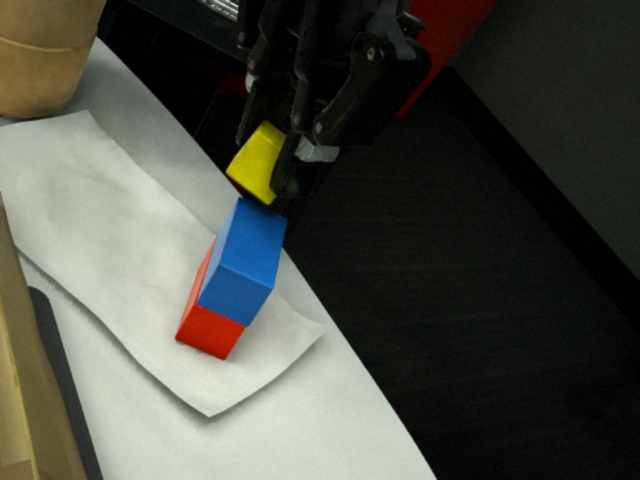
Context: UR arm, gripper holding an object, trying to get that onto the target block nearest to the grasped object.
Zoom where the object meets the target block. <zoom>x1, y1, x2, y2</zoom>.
<zoom>130, 60, 400, 330</zoom>
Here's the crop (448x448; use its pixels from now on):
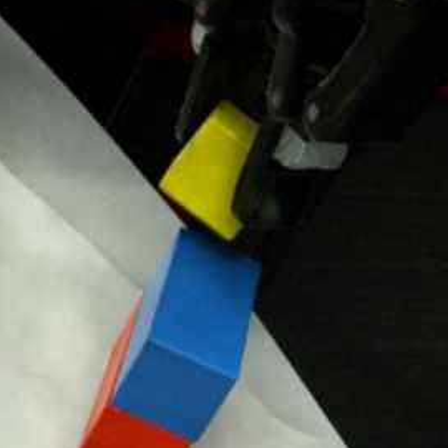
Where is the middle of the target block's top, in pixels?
(208, 298)
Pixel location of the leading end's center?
(199, 203)
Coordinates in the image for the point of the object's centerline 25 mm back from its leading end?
(248, 142)
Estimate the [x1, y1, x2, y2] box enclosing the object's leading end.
[155, 164, 239, 244]
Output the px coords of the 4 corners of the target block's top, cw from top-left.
(181, 223), (263, 262), (239, 380), (147, 338)
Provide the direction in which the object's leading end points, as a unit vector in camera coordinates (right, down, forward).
[-0.62, 0.72, 0.30]
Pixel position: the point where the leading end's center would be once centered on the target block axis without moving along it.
(220, 279)
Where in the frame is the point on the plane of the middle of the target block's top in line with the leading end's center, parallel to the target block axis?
(189, 221)
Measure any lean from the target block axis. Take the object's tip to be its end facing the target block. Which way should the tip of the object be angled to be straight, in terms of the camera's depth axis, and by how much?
Away from the camera, 15°
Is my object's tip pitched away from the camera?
No.
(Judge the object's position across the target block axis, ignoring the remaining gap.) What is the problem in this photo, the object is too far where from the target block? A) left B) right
A
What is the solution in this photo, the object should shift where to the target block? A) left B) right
B
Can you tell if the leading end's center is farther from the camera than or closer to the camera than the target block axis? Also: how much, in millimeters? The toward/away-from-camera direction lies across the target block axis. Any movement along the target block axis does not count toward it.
Farther, 30 mm
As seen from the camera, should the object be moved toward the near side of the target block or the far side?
near
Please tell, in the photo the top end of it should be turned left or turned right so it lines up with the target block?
left
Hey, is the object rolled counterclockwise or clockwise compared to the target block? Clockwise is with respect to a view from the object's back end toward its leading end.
Clockwise
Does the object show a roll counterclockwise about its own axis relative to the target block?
No
